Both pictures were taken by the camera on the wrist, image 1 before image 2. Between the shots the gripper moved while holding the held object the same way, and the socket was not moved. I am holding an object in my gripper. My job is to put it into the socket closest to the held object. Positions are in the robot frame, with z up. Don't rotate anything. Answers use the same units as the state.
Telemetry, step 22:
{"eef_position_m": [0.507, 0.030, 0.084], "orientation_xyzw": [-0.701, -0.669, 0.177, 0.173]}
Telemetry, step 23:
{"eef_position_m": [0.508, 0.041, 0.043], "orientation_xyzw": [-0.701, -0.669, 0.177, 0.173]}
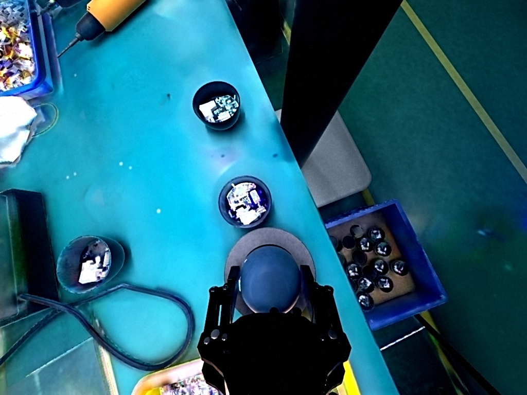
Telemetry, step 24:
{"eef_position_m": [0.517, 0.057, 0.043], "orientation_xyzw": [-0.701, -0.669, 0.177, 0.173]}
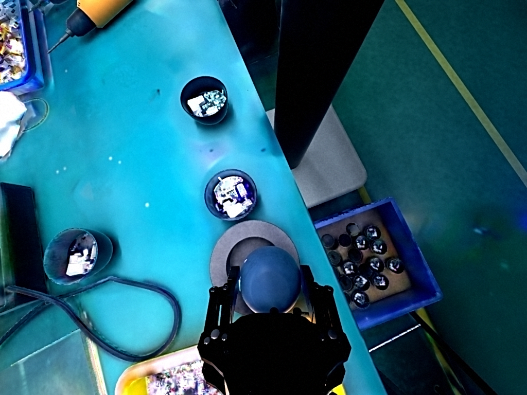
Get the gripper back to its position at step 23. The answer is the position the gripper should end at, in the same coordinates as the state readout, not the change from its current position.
[0.508, 0.041, 0.043]
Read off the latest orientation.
[-0.701, -0.669, 0.177, 0.173]
